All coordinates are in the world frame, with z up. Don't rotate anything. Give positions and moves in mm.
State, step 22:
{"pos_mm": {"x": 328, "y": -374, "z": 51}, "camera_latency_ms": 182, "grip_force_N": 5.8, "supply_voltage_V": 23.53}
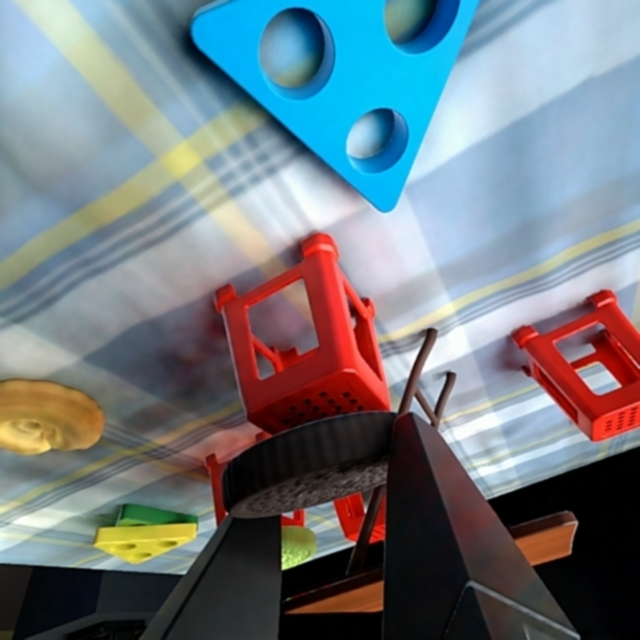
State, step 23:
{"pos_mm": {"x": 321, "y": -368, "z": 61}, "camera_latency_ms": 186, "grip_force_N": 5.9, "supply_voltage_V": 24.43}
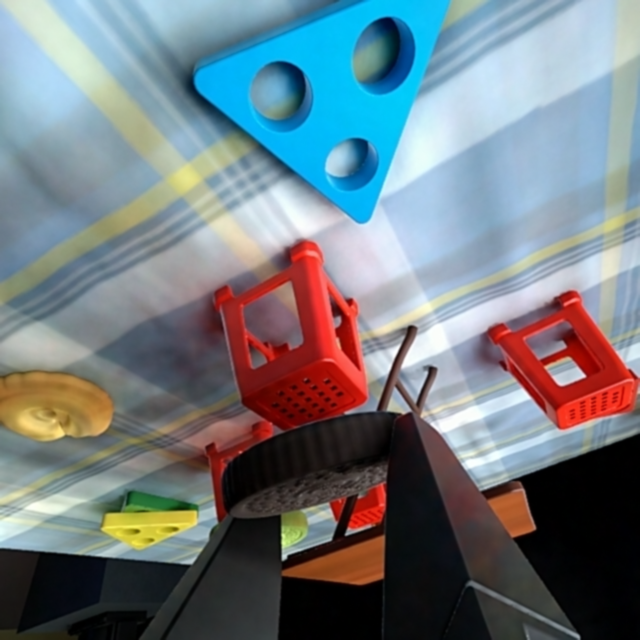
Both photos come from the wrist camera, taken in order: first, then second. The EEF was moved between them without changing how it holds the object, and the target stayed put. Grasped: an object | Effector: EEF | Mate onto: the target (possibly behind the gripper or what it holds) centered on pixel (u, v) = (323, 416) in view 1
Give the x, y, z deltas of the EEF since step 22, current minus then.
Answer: {"x": -7, "y": 6, "z": 10}
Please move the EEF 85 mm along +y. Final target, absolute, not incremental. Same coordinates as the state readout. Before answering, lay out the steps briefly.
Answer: Now at {"x": 321, "y": -368, "z": 61}
Move by {"x": 0, "y": 85, "z": 0}
x: 321 + 0 = 321
y: -368 + 85 = -283
z: 61 + 0 = 61
Answer: {"x": 321, "y": -283, "z": 61}
